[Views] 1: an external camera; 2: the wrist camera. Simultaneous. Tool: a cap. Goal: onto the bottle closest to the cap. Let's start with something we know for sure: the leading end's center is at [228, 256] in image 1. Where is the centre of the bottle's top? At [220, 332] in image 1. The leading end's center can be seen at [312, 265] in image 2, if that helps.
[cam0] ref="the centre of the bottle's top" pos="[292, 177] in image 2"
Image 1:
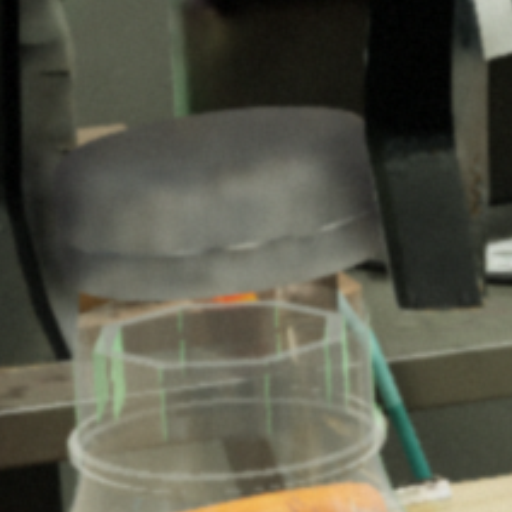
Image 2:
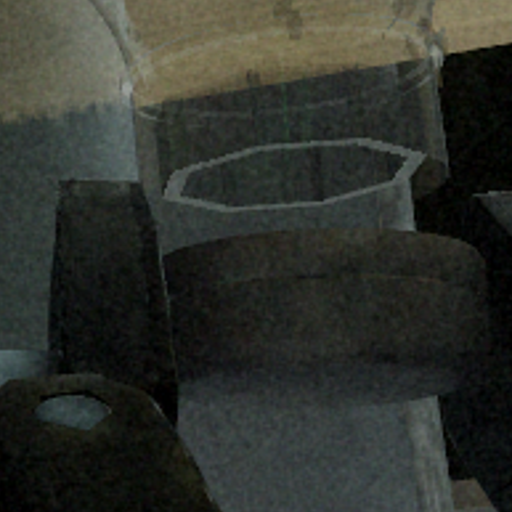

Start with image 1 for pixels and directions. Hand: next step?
Tilt the cap's rear end 4° to the right, pivoting on its leading end. Shift the cap 2.2 mm away from the viewer. Then push it straight on.
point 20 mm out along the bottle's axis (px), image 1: [204, 85]
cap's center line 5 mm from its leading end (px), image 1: [220, 194]
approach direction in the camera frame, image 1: [0.06, 0.99, 0.09]
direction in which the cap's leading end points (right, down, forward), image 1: [0.13, 0.99, 0.10]
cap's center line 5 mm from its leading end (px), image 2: [316, 328]
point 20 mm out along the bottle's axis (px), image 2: [323, 431]
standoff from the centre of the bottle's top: 6.7 mm
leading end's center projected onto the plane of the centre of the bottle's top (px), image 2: [302, 183]
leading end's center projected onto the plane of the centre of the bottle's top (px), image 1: [233, 339]
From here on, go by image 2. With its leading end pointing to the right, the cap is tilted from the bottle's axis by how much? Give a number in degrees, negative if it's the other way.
4
